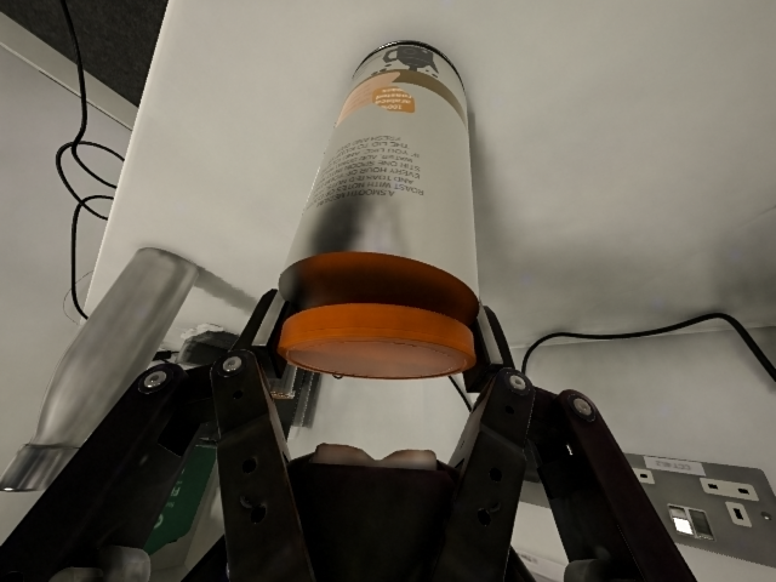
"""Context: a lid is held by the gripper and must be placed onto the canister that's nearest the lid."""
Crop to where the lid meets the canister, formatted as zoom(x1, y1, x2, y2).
zoom(230, 90, 620, 480)
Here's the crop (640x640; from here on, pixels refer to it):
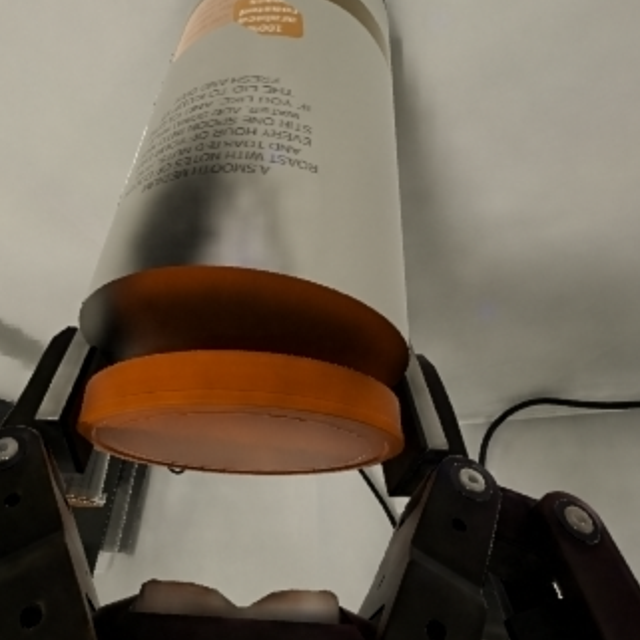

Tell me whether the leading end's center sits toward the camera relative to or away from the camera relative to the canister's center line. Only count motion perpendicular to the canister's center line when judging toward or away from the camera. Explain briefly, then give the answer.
Leading end at [243, 412], canister at [242, 361]
Gap along the axis ≈ 7.0 mm
Pushed straight on, it lands at [246, 386]
Its miss has a component of 24.1 px away from the camera
Scale that way ≈ 1.5 px/mm
Offset = 24.1 / 1.5 = 16.1 mm
Final answer: away

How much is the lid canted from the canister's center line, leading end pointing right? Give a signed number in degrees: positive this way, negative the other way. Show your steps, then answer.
Leading end at [243, 412]
10 mm back along its center line: [240, 452]
If it were straight, that would be at [237, 451]
The difference has a component of 2.9 px right
At about 4.09 px/mm, that's 2.9 / 4.09 = 0.7 mm
Its tail end leans asin(0.7 / 10) = 4° that way, so its leading end points left
Final answer: -4

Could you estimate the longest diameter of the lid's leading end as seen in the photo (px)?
313 px

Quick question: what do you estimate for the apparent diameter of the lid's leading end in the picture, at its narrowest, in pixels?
94 px

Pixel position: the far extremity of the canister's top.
[237, 408]

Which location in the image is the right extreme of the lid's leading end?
[388, 421]

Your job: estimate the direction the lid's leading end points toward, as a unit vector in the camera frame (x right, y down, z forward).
[0.04, -0.89, 0.46]

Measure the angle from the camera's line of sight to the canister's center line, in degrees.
67°
